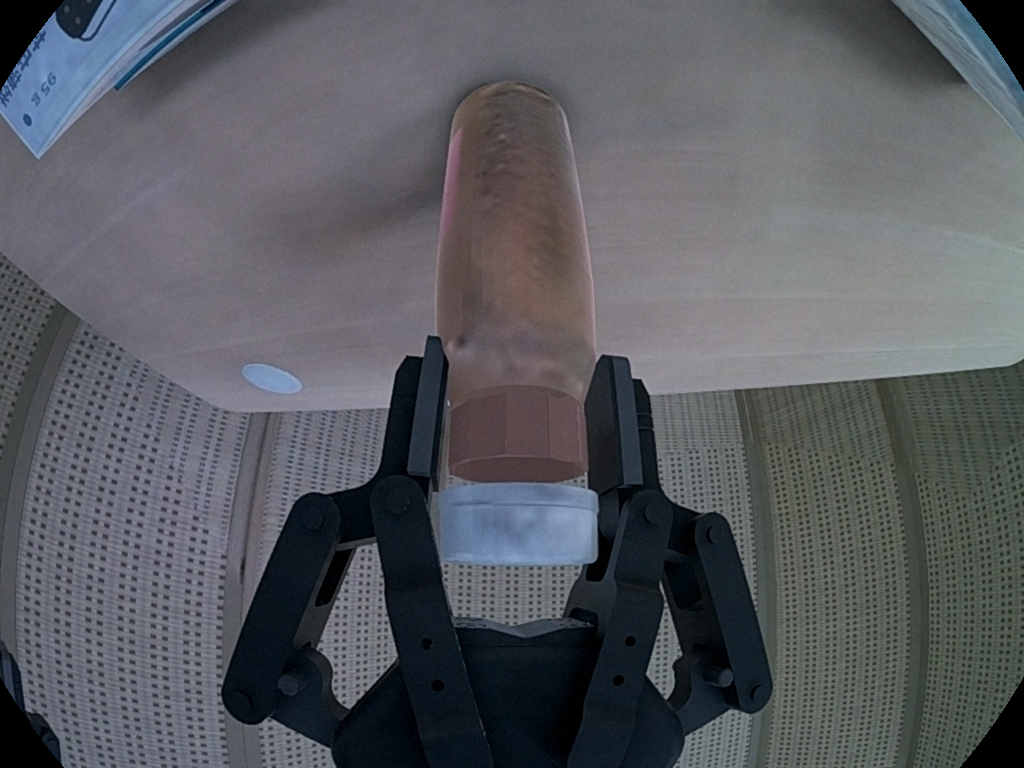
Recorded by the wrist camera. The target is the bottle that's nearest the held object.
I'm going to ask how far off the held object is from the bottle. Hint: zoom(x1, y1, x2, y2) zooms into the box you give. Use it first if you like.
zoom(390, 370, 640, 620)
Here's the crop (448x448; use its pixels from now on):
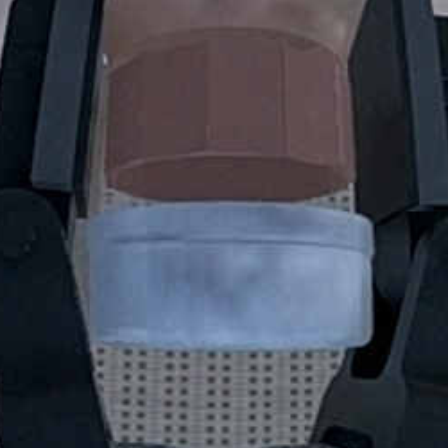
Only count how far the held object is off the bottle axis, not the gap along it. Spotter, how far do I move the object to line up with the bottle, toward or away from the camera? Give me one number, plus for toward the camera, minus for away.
+5.7 mm
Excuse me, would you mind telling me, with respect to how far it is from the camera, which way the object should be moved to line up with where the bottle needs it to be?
Nearer the camera
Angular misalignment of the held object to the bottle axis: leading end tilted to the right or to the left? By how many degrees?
0°
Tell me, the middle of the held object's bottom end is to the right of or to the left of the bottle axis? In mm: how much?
0.3 mm right
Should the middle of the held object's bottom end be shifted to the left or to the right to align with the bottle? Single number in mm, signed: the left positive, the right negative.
0.3
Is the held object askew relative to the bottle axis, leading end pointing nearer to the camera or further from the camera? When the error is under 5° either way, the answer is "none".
none
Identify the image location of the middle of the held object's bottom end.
(229, 229)
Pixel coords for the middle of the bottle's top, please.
(228, 185)
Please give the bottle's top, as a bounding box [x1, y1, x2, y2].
[102, 153, 354, 209]
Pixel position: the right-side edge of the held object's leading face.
(369, 227)
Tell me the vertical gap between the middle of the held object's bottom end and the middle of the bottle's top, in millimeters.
5.2
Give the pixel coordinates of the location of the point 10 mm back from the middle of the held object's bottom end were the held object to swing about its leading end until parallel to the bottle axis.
(228, 297)
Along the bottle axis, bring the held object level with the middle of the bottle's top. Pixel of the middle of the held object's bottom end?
(230, 194)
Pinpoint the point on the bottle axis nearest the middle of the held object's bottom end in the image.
(227, 222)
